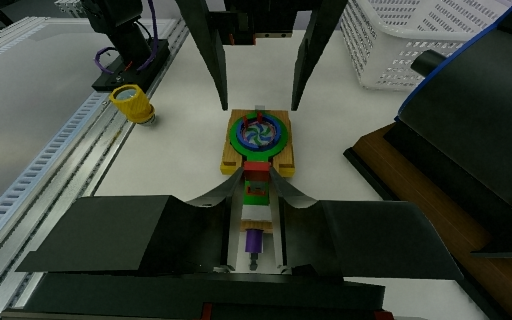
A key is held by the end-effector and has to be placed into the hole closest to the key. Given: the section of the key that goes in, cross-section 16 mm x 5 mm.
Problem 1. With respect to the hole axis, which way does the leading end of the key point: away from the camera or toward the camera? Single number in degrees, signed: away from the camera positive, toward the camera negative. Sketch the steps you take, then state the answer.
If it were straight, the key would be seen about 20° from end-on
It's seen about 23° from end-on
Its tail end leans 23 - 20 = 3° away from the camera, so its leading end points toward the camera
Answer: -3

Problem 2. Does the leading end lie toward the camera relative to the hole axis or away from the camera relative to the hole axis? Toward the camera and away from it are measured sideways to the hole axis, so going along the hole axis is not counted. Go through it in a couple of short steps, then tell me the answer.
Leading end at (257, 190), hole at (256, 190)
Gap along the axis ≈ 6.1 mm
Pushed straight in, it lands at (257, 192)
Its miss has a component of 1.8 px toward the camera
Scale that way ≈ 0.83 px/mm
Offset = 1.8 / 0.83 = 2.2 mm
Answer: toward

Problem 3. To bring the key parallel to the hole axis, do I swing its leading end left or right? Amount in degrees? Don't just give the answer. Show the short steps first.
Leading end at (257, 190)
50 mm back along its center line: (256, 166)
If it were straight, that would be at (258, 169)
The difference has a component of 1.2 px left
At about 1.16 px/mm, that's 1.2 / 1.16 = 1.0 mm
Its tail end leans asin(1.0 / 50) = 1° that way, so its leading end points right
Answer: left, 1°

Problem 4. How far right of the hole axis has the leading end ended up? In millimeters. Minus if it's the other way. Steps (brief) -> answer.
Leading end at (257, 190), hole at (256, 190)
Gap along the axis ≈ 6.1 mm
Pushed straight in, it lands at (257, 192)
Its miss has a component of 1.8 px right
Scale that way ≈ 0.86 px/mm
Offset = 1.8 / 0.86 = 2.1 mm
Answer: 2.1

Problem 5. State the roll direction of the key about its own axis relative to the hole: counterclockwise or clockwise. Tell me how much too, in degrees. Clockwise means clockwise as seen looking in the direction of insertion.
0°

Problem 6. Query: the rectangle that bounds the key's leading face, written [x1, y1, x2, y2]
[251, 188, 264, 191]

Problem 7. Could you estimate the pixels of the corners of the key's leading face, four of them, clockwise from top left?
(251, 188), (264, 189), (264, 191), (251, 191)

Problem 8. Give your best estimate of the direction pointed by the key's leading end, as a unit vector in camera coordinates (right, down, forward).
[0.03, 0.56, 0.83]

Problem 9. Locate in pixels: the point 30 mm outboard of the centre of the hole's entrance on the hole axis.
(255, 179)
